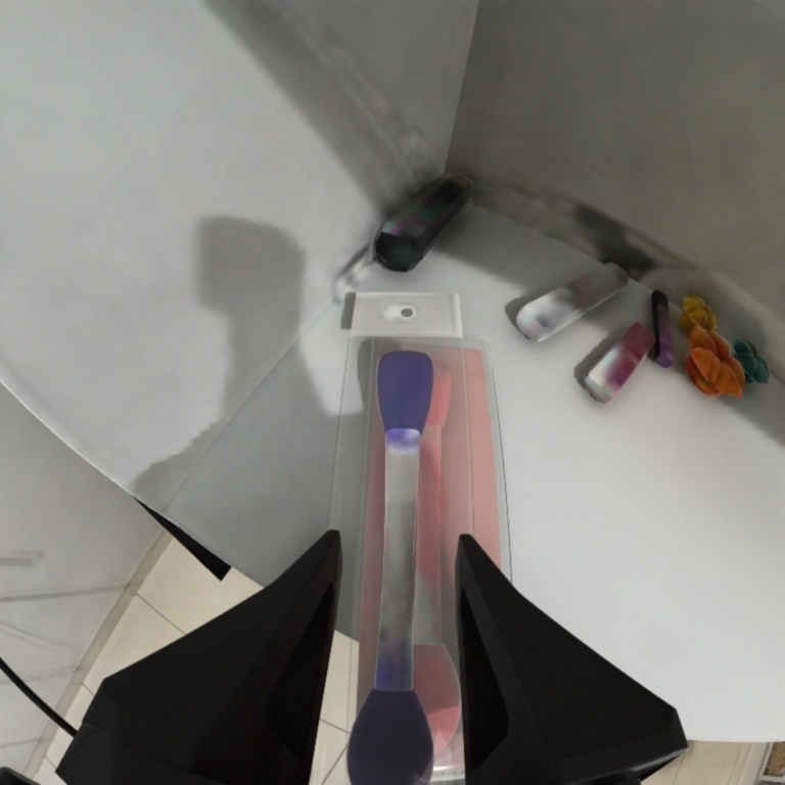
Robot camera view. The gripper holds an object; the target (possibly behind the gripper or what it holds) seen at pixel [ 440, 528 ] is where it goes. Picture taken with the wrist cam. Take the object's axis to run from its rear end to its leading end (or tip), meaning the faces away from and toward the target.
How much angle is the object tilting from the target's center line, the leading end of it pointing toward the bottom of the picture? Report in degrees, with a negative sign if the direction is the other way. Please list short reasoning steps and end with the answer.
Leading end at (400, 521)
10 mm back along its center line: (400, 514)
If it were straight, that would be at (405, 513)
The difference has a component of 0.7 px toward the bottom of the picture
At about 3.38 px/mm, that's 0.7 / 3.38 = 0.2 mm
Its rear end leans asin(0.2 / 10) = 1° that way, so its leading end points toward the top of the picture
Answer: -1
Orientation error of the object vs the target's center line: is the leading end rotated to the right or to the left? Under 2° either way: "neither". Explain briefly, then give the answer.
Leading end at (400, 521)
10 mm back along its center line: (400, 514)
If it were straight, that would be at (405, 513)
The difference has a component of 5.0 px to the left
At about 3.53 px/mm, that's 5.0 / 3.53 = 1.4 mm
Its rear end leans asin(1.4 / 10) = 8° that way, so its leading end points to the right
Answer: right
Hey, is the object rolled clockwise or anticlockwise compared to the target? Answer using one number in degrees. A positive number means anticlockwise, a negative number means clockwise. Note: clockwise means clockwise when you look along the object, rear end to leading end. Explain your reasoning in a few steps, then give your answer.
Across its leading end, its midline runs from (329, 518) to (472, 522)
Matched to the target, that would run from (329, 518) to (472, 522)
So it's rolled about 0°
Answer: 0
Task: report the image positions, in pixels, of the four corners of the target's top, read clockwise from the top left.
(385, 351), (484, 361), (502, 735), (365, 743)
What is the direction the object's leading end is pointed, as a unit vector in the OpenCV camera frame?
[0.04, 0.52, 0.85]
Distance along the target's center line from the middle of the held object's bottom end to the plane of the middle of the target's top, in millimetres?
12.3 mm
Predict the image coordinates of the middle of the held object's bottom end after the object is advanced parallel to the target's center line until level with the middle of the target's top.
(396, 530)
